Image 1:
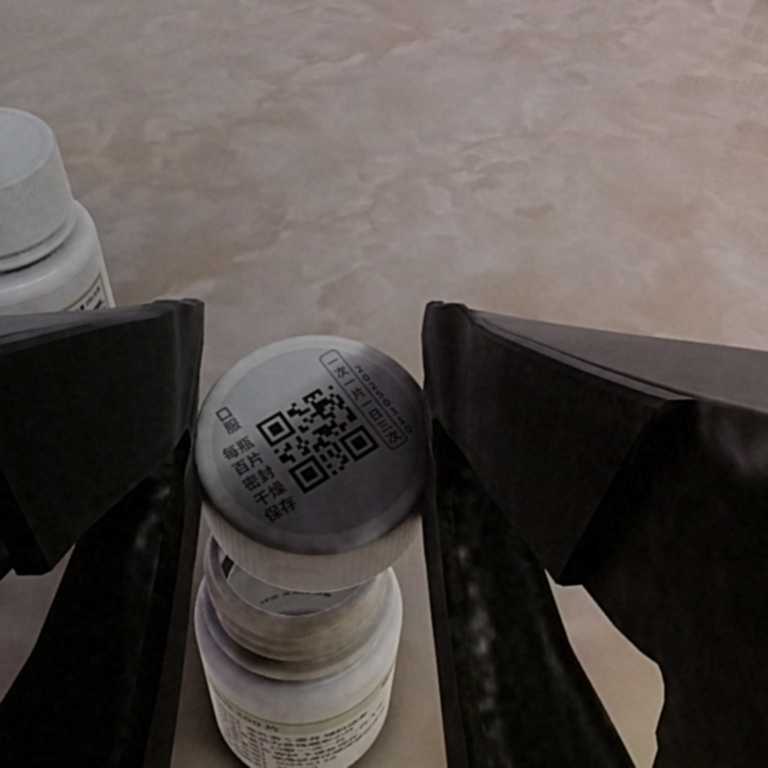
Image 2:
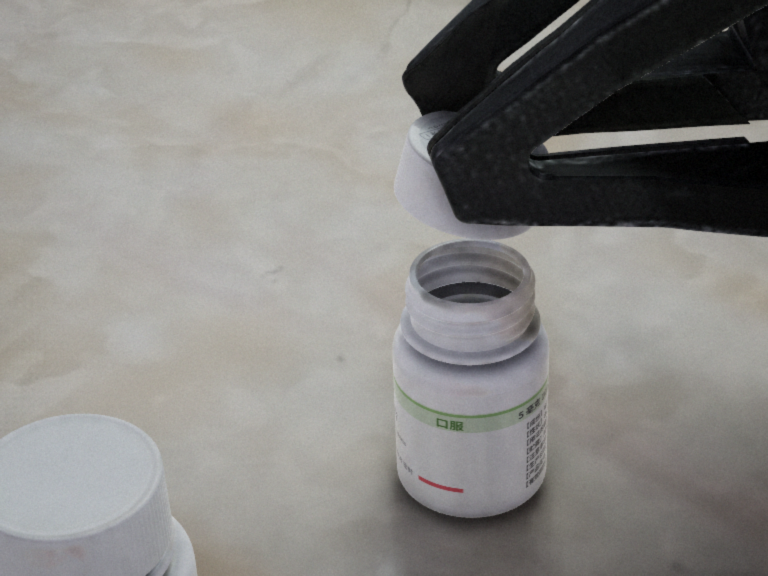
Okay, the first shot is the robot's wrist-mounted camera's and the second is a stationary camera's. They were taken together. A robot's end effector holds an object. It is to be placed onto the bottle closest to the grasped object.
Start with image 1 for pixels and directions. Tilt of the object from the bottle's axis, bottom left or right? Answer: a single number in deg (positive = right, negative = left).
0
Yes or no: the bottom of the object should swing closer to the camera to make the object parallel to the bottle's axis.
Yes
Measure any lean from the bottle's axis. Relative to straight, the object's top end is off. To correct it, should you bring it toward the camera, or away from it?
away
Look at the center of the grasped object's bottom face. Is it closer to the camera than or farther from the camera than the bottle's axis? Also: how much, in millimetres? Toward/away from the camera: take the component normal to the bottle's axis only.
Farther, 0.1 mm
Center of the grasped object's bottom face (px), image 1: [317, 479]
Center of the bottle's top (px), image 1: [297, 544]
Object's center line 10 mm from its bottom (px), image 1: [317, 441]
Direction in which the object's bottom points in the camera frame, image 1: [-0.07, 0.50, 0.86]
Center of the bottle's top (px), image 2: [470, 270]
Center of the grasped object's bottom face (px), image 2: [466, 200]
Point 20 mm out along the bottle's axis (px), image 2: [469, 175]
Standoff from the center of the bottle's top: 13.5 mm
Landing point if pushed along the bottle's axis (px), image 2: [466, 263]
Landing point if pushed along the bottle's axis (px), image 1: [317, 542]
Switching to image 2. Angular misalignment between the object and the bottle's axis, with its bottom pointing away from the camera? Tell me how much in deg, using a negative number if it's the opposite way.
-2
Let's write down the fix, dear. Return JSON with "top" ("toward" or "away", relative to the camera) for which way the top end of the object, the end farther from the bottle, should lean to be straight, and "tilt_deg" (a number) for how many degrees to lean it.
{"top": "toward", "tilt_deg": 2}
